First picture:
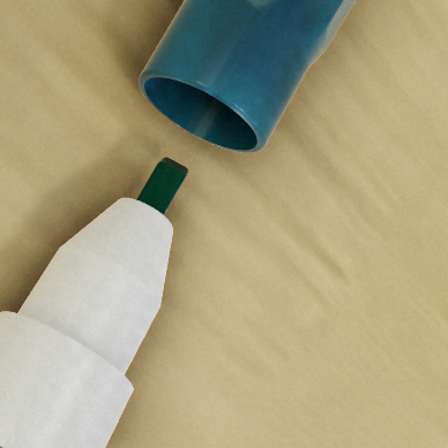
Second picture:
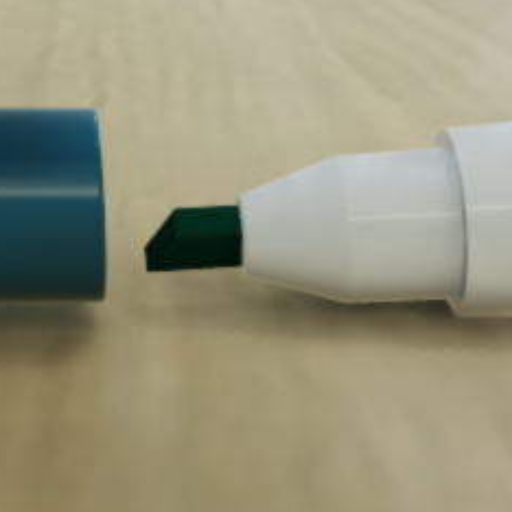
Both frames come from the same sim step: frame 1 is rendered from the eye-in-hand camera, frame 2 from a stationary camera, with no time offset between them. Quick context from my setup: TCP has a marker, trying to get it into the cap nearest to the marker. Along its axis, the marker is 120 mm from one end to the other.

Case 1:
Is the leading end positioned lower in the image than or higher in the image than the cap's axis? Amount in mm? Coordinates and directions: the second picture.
lower, 3 mm

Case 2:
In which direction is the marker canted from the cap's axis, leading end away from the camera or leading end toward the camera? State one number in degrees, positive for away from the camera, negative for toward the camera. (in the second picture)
3

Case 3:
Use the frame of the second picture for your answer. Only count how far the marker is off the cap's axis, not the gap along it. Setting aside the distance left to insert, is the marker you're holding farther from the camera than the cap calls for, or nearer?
Farther

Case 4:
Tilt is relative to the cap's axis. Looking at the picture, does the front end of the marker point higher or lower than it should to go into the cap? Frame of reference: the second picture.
lower
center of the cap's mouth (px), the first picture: [200, 114]
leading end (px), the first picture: [179, 158]
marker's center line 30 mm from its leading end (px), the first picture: [38, 400]
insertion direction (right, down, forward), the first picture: [0.49, -0.86, 0.13]
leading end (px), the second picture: [144, 248]
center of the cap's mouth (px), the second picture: [100, 205]
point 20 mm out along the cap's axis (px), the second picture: [360, 202]
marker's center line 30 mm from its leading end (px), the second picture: [510, 226]
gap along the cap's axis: 3 mm
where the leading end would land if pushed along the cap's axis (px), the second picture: [100, 249]
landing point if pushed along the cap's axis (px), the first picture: [194, 131]

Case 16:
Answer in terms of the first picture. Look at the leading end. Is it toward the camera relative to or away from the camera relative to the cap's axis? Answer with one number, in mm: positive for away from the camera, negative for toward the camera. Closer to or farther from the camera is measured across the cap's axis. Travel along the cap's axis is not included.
6
